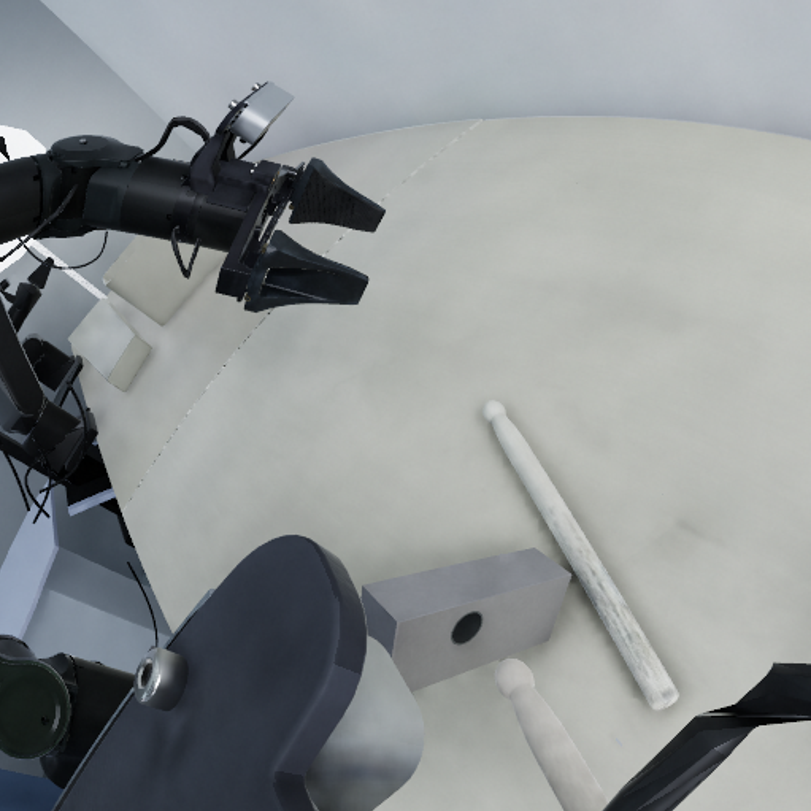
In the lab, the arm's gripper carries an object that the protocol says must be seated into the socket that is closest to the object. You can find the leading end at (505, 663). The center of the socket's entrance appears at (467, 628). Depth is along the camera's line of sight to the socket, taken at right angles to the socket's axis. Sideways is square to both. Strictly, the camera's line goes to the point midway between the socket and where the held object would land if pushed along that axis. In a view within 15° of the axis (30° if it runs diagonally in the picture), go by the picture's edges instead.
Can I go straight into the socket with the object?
Not yet. Tilt the object's tail end 14° up in the image and 13° away from the camera, pivoting on its leading end. Move the object 0.5 mm toward the camera. Then guide it straight in.
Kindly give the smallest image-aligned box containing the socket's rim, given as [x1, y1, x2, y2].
[452, 612, 481, 643]
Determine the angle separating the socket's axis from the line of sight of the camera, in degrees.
56°
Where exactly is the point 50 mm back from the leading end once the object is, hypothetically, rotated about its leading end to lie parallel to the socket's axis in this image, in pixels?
(594, 743)
